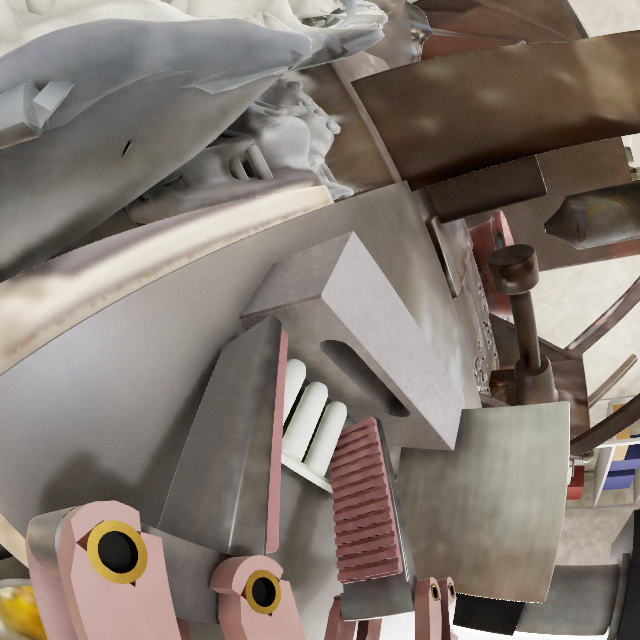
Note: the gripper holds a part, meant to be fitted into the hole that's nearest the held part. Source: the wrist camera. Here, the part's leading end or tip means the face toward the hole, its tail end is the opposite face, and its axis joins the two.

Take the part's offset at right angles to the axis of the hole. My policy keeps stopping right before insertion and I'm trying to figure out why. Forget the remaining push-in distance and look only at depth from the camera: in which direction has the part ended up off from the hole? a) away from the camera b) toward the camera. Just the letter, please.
a
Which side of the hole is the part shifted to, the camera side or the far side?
The far side, 6.0 mm.
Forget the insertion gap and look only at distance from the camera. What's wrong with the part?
Too far from the camera.
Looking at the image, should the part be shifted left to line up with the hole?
No
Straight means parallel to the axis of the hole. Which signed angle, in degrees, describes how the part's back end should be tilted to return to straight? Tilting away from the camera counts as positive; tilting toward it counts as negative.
+6°
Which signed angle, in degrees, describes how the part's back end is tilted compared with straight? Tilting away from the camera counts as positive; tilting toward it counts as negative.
-6°
